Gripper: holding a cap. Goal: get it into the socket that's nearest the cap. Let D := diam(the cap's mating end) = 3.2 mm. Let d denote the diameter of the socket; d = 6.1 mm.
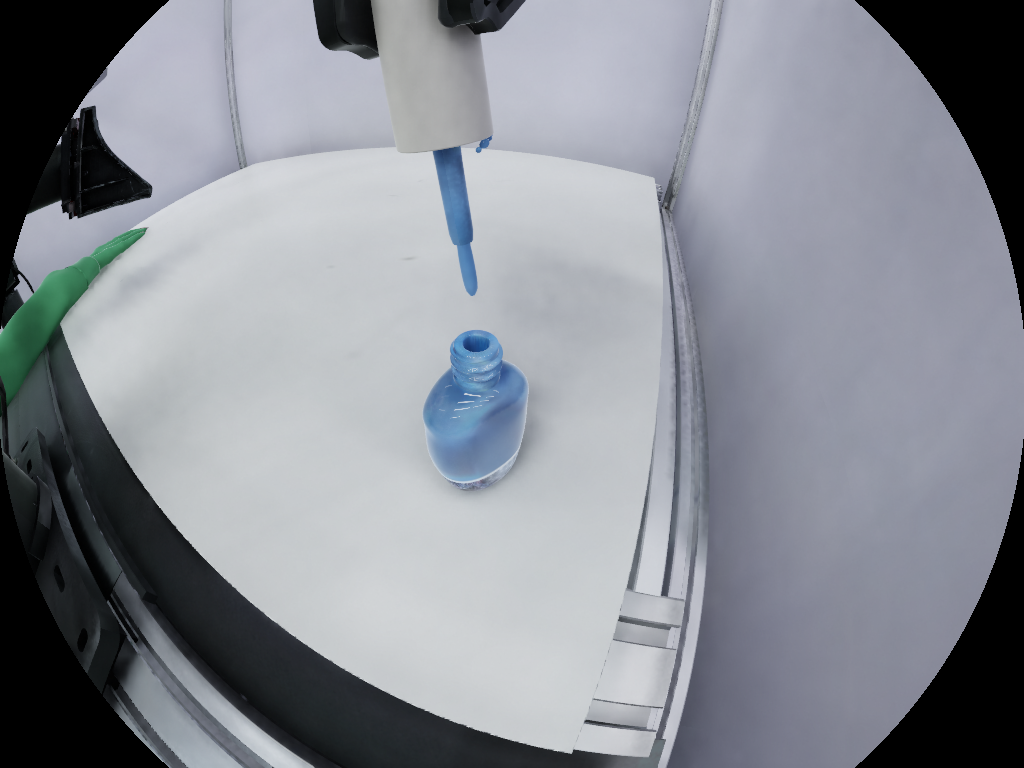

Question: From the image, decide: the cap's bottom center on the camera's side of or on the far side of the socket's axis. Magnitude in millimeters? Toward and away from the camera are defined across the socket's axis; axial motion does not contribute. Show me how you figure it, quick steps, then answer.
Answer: Bottom at (472, 294), socket at (476, 342)
Gap along the axis ≈ 11.4 mm
Pushed straight in, it lands at (473, 334)
Its miss has a component of 8.5 px away from the camera
Scale that way ≈ 2.64 px/mm
Offset = 8.5 / 2.64 = 3.2 mm
=> far side, 3.2 mm
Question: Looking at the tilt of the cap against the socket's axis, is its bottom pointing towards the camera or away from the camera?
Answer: away
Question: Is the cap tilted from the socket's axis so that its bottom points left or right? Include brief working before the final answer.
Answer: Bottom at (472, 294)
50 mm back along its center line: (431, 55)
If it were straight, that would be at (477, 53)
The difference has a component of 44.9 px left
At about 6.23 px/mm, that's 44.9 / 6.23 = 7.2 mm
Its tail end leans asin(7.2 / 50) = 8° that way, so its bottom points right
=> right
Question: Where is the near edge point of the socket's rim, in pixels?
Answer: (476, 351)
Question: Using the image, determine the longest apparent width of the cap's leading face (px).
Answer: 12 px
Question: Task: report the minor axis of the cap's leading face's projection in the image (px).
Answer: 7 px
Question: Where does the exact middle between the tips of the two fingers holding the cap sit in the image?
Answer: (442, 39)
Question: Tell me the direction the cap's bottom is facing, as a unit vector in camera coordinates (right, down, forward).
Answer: [0.08, 0.63, 0.78]
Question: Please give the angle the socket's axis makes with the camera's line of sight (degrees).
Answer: 51°
